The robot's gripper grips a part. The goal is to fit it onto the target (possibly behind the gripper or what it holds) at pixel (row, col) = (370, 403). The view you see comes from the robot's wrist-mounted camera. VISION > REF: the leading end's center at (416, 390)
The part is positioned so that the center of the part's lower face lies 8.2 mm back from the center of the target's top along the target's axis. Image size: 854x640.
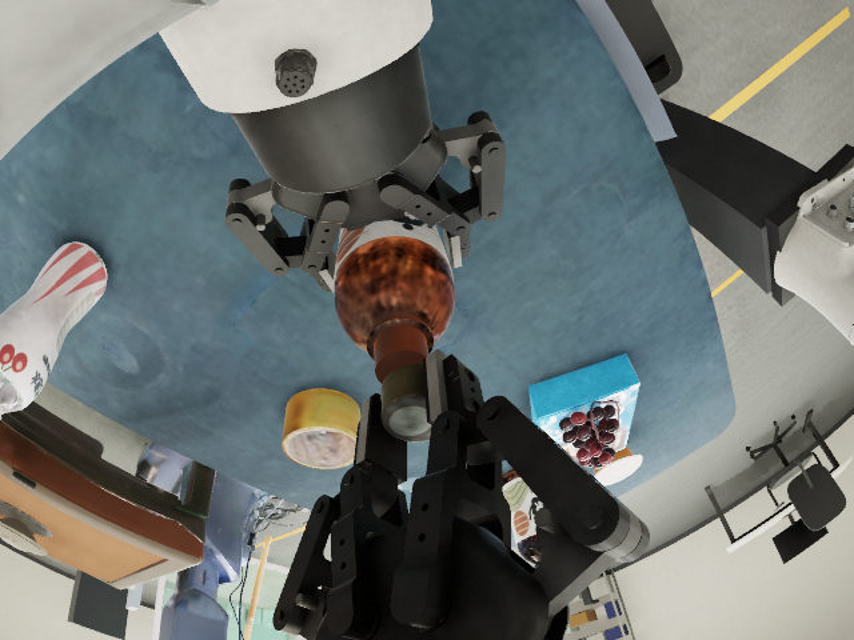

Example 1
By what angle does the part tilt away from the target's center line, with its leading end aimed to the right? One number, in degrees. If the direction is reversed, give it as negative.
4.7
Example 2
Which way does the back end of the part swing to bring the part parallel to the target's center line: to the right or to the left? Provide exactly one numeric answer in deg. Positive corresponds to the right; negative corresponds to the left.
4.7
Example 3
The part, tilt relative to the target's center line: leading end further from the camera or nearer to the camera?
Further
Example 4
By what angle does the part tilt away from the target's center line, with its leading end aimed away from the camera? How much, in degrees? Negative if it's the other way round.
5.7
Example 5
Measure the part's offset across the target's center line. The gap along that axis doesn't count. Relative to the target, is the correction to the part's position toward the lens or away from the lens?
Toward the lens
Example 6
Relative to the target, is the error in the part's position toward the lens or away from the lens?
Away from the lens
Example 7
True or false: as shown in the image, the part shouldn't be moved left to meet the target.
False
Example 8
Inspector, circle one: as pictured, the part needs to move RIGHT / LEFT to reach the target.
Left
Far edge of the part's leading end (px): (419, 414)
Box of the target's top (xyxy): [375, 350, 431, 389]
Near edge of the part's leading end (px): (413, 364)
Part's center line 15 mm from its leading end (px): (417, 415)
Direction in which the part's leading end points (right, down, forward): [-0.04, -0.56, 0.83]
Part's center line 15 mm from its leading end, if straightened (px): (420, 417)
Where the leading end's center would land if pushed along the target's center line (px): (414, 377)
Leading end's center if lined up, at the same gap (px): (405, 384)
